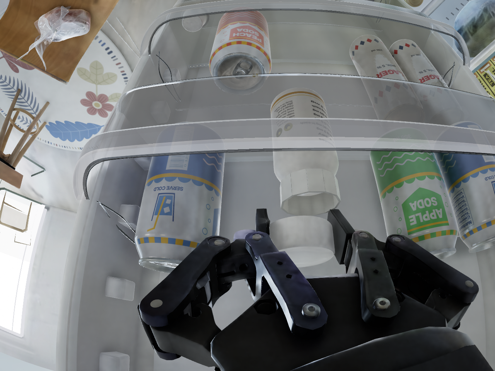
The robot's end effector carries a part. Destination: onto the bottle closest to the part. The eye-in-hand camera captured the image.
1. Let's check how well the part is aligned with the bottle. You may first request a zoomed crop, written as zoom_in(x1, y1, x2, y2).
zoom_in(200, 150, 360, 310)
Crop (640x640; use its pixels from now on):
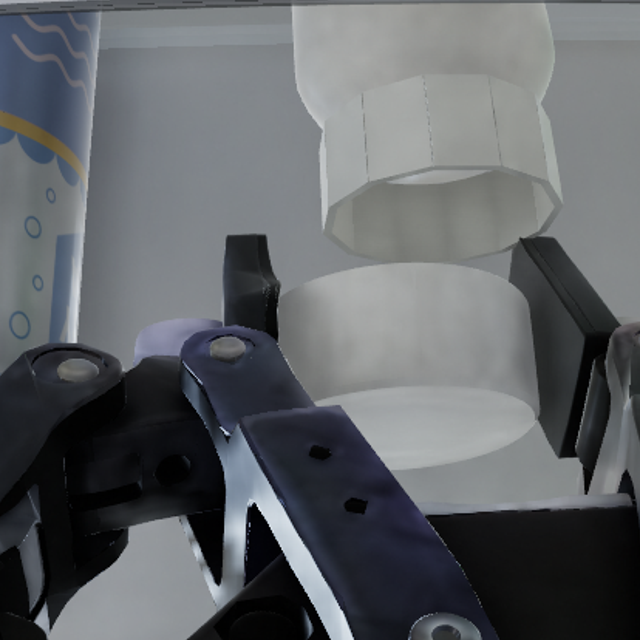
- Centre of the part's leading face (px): x=393, y=324
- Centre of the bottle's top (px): x=443, y=221
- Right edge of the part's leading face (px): x=528, y=311
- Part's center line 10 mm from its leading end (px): x=397, y=382

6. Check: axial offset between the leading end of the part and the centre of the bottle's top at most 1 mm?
No
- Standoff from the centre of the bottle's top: 12.6 mm
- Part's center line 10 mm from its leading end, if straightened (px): x=396, y=384
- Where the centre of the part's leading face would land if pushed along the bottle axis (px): x=389, y=252

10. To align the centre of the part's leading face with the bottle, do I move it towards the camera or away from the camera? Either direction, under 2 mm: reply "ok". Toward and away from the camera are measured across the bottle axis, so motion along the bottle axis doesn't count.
Towards

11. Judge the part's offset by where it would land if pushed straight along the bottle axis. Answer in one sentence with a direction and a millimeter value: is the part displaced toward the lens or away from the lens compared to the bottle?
It is displaced 11.4 mm away from the lens.

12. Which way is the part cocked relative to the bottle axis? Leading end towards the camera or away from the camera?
Away

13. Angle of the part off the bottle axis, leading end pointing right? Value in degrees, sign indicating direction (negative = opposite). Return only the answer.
-1
